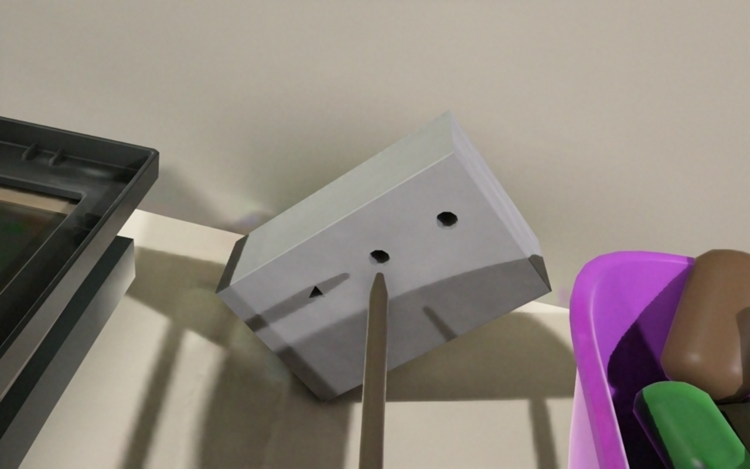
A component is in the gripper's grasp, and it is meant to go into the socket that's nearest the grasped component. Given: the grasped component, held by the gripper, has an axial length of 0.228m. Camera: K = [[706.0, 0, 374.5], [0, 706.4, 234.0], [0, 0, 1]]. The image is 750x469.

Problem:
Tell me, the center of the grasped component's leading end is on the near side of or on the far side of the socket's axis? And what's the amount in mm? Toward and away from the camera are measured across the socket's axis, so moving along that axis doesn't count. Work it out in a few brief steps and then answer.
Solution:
Leading end at (379, 275), socket at (379, 258)
Gap along the axis ≈ 9.0 mm
Pushed straight in, it lands at (381, 258)
Its miss has a component of 0.5 px to the near side
Scale that way ≈ 2.78 px/mm
Offset = 0.5 / 2.78 = 0.2 mm
Final answer: 0.2 mm to the near side
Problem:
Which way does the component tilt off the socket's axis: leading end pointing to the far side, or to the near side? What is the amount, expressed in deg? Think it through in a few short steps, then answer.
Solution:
If it were straight, the component would be seen about 35° from end-on
It's seen about 39° from end-on
Its tail end leans 39 - 35 = 4° to the far side, so its leading end points to the near side
Final answer: 4° to the near side
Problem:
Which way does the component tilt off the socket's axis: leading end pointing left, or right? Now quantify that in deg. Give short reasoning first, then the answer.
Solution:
Leading end at (379, 275)
50 mm back along its center line: (374, 411)
If it were straight, that would be at (369, 402)
The difference has a component of 5.3 px right
At about 4.36 px/mm, that's 5.3 / 4.36 = 1.2 mm
Its tail end leans asin(1.2 / 50) = 1° that way, so its leading end points left
Final answer: 1° left
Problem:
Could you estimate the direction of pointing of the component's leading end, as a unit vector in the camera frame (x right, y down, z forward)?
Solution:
[0.03, -0.58, 0.82]
